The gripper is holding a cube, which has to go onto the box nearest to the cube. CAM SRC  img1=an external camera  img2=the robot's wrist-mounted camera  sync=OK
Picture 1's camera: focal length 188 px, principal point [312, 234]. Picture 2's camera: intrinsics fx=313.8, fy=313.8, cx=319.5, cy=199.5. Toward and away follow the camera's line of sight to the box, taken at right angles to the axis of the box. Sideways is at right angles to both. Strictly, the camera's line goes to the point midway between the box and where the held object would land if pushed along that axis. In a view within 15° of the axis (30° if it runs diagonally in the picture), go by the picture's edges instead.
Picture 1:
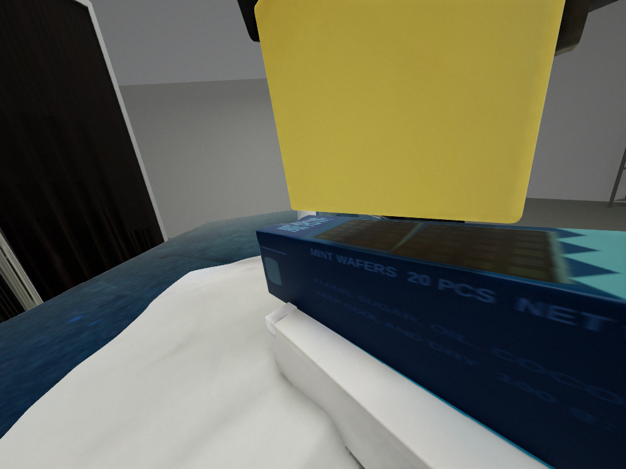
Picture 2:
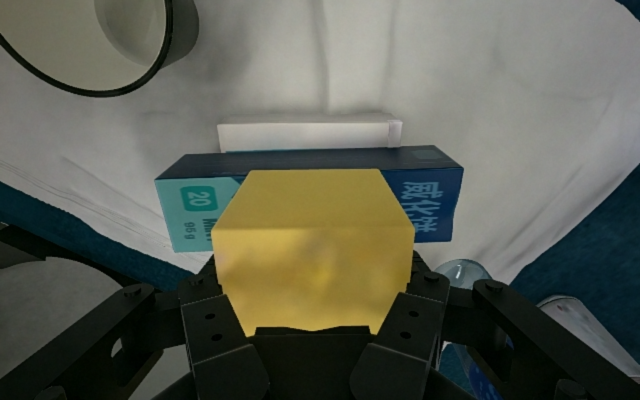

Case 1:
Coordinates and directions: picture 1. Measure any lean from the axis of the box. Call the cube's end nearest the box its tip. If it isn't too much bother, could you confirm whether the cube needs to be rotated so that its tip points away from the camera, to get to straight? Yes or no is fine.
No

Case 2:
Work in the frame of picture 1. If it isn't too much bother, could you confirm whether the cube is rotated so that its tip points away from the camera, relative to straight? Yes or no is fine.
Yes

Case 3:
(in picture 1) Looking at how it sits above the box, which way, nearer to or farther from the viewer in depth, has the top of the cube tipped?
Toward the viewer

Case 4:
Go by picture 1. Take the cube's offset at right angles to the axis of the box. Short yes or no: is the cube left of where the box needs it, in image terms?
Yes

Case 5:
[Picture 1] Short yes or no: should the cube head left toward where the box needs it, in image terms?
No

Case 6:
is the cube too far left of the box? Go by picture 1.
yes
